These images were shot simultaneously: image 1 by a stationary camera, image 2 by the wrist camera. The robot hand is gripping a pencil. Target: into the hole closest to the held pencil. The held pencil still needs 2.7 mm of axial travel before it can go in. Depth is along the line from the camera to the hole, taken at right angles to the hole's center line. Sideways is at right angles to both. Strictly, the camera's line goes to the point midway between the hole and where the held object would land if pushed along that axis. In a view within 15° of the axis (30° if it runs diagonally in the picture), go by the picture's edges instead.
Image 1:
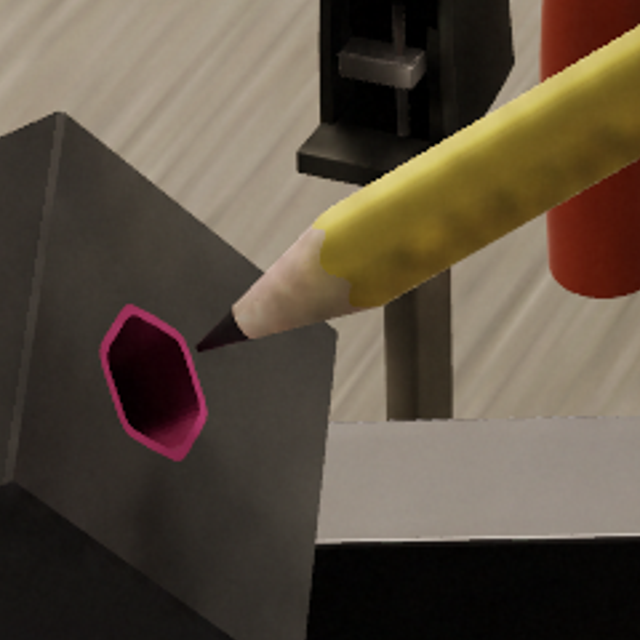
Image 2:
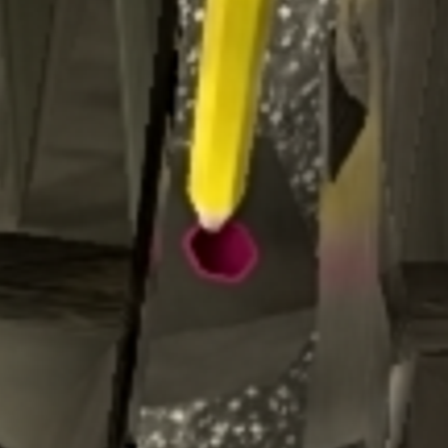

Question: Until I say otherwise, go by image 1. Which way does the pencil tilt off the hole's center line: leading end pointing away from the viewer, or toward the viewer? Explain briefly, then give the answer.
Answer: If it were straight, the pencil would be seen about 55° from end-on
It's seen about 66° from end-on
Its tail end leans 66 - 55 = 11° away from the viewer, so its leading end points toward the viewer
So: Toward
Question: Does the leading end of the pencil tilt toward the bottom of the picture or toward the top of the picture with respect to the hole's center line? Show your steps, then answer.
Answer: Leading end at [197, 349]
30 mm back along its center line: [571, 131]
If it were straight, that would be at [563, 202]
The difference has a component of 63.6 px toward the top of the picture
At about 15.99 px/mm, that's 63.6 / 15.99 = 4.0 mm
Its tail end leans asin(4.0 / 30) = 8° that way, so its leading end points toward the bottom of the picture
So: Down
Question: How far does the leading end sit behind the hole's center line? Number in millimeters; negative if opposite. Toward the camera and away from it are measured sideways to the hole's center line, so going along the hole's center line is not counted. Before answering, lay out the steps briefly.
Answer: Image 1: leading end at [197, 349], hole at [154, 382]
Image 2: leading end at [210, 236], hole at [221, 248]
Let g be the gap along the axis, d the offset away from image 1's camera, and s the offset downward in image 1
s ≈ -1.0 mm
In image 1 it looks 3.5 mm out along the axis: 0.81 g + 0.58 d = 3.5
In image 2 it looks -2.2 mm across the axis (right is positive): -1.0 d + 0.01 s = -2.2
Solving: g = 2.8 mm, d = 2.2 mm
So: +2.2
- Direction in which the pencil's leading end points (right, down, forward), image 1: [-0.80, 0.41, 0.43]
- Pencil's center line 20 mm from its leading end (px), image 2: [220, 161]
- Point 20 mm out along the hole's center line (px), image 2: [266, 175]
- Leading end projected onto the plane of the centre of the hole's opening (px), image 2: [204, 245]
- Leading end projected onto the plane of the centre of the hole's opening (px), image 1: [166, 361]
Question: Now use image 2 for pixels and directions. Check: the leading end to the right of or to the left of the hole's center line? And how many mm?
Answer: 2.3 mm left
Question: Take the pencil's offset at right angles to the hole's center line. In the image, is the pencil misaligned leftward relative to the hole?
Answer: Yes
